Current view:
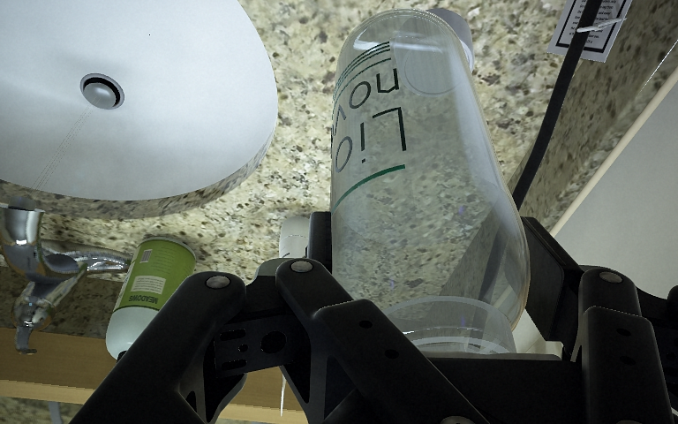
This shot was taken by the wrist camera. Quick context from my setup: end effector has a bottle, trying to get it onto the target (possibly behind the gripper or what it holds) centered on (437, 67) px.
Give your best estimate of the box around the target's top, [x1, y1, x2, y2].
[400, 34, 474, 98]

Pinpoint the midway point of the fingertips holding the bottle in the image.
(417, 234)

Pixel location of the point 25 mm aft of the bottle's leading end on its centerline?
(403, 99)

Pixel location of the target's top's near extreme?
(432, 34)

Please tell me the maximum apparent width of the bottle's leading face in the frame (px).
125

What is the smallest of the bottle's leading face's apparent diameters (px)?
107

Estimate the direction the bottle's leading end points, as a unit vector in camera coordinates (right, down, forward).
[0.00, -0.74, 0.67]

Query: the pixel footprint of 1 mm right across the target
2.3

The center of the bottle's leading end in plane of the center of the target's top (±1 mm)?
no

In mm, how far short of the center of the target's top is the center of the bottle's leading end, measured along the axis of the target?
3.7 mm

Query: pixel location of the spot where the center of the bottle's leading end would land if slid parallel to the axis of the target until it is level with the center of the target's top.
(398, 60)

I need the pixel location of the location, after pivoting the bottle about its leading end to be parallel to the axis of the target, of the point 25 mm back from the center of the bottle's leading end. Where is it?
(403, 98)

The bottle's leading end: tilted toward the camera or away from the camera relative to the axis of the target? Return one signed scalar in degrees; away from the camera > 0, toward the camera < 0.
-1

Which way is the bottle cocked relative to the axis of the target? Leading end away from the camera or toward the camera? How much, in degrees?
1° toward

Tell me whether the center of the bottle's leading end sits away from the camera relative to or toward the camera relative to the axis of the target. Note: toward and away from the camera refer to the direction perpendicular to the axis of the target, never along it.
toward

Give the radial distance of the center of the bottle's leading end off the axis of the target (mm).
17.7
